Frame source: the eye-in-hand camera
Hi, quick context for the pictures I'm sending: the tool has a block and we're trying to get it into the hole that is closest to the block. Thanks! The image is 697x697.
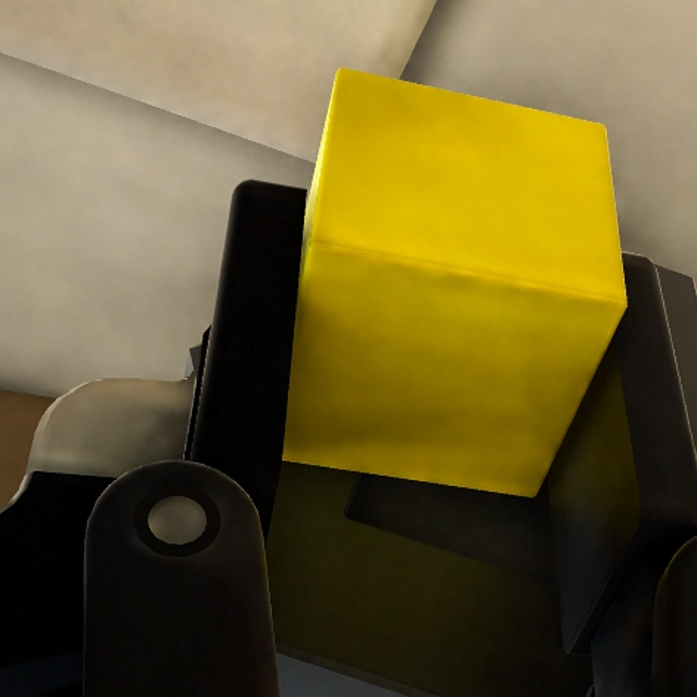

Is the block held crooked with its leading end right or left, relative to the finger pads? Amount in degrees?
0 degrees
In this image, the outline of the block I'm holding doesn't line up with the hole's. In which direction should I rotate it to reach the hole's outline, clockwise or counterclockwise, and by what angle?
Clockwise, 12°.
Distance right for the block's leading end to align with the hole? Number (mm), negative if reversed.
14.7
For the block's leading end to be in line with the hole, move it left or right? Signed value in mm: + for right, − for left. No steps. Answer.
14.7
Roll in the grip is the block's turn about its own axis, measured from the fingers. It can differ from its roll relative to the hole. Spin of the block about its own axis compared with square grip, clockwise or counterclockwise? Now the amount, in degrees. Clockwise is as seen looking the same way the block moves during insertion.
Clockwise, 3 degrees
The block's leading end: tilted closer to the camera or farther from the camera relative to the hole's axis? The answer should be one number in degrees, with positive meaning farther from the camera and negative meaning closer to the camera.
2
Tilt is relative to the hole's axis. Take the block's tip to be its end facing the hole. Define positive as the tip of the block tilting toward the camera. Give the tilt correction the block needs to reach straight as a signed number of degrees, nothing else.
2
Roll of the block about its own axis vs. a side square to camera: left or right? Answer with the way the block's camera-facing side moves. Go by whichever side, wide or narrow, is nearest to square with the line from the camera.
Right
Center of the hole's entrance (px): [514, 456]
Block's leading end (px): [408, 379]
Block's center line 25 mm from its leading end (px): [464, 209]
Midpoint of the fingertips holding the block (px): [430, 277]
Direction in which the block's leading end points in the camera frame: [-0.27, 0.71, 0.65]
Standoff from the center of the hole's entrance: 7.9 mm
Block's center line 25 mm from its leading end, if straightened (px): [467, 206]
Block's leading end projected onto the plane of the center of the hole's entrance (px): [392, 426]
